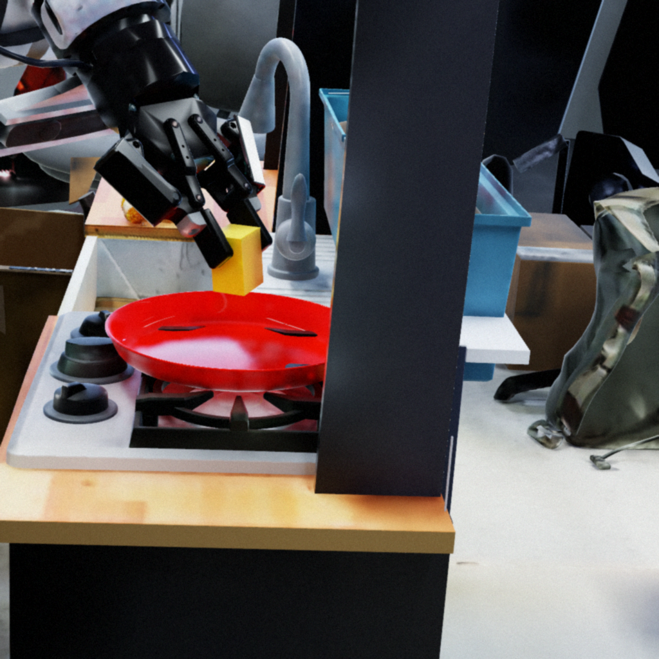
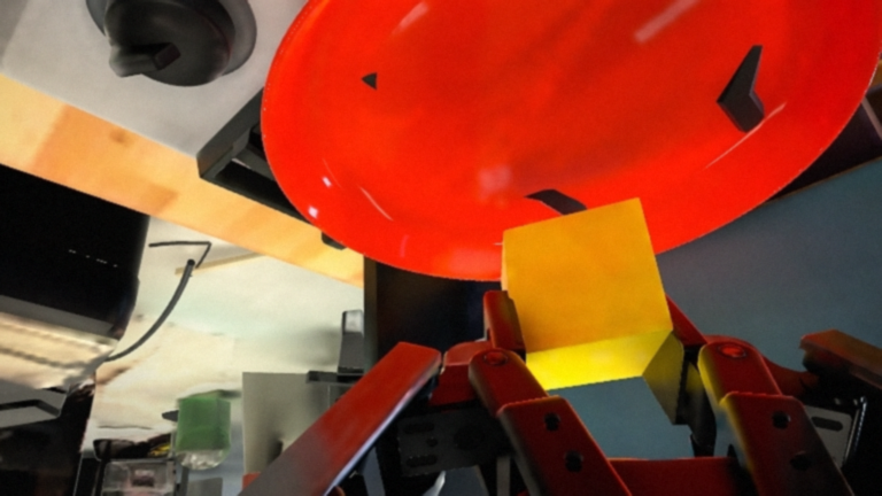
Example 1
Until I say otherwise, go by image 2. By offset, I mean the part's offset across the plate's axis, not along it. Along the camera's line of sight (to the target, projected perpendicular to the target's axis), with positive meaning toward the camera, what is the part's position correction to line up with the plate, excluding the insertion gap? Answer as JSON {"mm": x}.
{"mm": 1.5}

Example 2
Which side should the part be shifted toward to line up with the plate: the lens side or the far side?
the lens side

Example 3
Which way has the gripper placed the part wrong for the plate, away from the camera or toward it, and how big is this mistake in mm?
Away from the camera, 1.5 mm.

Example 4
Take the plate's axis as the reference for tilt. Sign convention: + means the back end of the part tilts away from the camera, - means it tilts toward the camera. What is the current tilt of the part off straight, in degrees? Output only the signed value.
-6

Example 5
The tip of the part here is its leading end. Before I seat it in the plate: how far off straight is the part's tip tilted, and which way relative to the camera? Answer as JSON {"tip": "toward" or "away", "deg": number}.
{"tip": "away", "deg": 6}

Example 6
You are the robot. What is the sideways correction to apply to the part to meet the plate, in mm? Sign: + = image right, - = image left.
+1.4 mm

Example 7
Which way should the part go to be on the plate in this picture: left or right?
right

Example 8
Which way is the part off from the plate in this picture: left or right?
left
